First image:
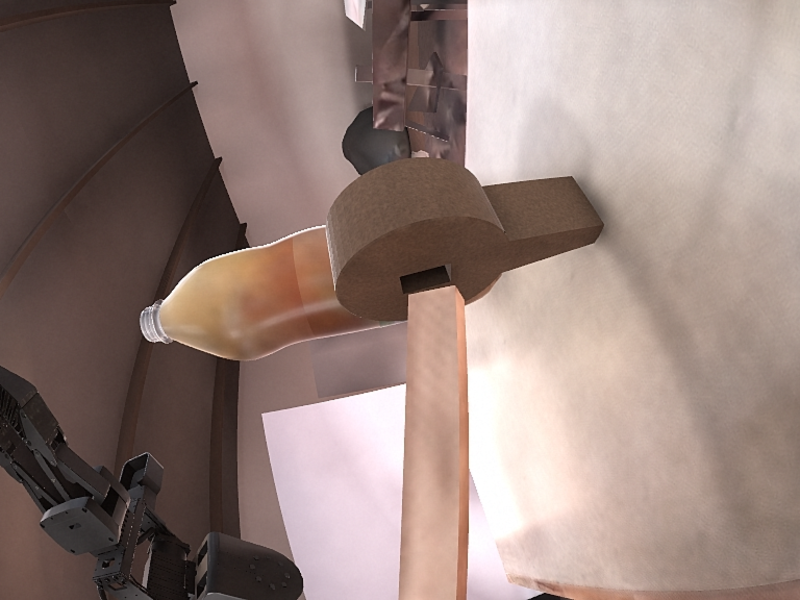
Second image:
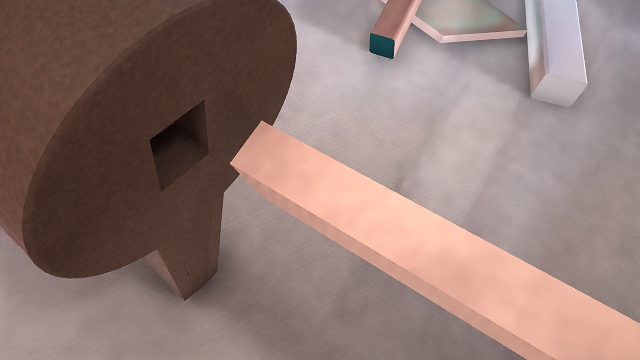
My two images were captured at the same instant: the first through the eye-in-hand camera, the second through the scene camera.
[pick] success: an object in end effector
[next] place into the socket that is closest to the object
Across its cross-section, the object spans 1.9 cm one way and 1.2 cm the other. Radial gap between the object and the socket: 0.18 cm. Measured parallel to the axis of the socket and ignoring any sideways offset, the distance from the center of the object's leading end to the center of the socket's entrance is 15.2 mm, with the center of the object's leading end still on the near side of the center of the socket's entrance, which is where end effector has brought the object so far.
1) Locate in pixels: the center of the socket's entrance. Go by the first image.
(426, 279)
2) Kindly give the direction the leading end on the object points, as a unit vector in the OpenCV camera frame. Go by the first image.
[0.03, -0.87, 0.48]
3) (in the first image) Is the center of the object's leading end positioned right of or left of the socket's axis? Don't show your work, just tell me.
right
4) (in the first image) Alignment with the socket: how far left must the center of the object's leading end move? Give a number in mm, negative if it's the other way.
1.8
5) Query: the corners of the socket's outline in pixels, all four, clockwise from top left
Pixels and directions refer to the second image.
(149, 140), (204, 99), (208, 153), (161, 192)
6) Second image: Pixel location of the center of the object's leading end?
(261, 160)
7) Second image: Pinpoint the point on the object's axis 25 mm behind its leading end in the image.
(346, 209)
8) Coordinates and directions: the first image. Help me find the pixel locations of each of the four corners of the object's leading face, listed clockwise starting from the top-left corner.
(408, 294), (455, 285), (464, 299), (420, 307)
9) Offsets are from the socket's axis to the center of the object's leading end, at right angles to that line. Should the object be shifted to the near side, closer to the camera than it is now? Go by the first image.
No
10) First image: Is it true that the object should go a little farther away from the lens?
Yes
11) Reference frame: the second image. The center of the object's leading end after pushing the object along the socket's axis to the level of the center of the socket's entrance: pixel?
(216, 122)
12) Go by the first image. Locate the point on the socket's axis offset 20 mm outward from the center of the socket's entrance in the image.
(439, 319)
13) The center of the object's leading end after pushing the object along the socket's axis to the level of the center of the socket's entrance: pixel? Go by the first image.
(426, 265)
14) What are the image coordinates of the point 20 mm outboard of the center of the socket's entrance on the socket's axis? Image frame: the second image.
(243, 201)
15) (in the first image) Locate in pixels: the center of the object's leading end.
(436, 297)
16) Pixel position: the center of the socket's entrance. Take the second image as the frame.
(181, 147)
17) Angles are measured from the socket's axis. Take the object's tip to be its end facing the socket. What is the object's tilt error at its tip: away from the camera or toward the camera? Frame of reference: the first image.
The tip is off by 4.2° away from the camera.
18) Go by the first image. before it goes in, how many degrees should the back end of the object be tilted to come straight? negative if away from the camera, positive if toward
-4.2°
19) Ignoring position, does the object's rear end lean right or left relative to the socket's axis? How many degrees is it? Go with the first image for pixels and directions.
left, 14.9°
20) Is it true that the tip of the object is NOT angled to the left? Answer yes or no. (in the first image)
yes
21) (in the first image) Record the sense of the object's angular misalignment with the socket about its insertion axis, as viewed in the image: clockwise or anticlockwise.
anticlockwise
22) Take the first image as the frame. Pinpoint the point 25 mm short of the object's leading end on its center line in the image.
(437, 357)
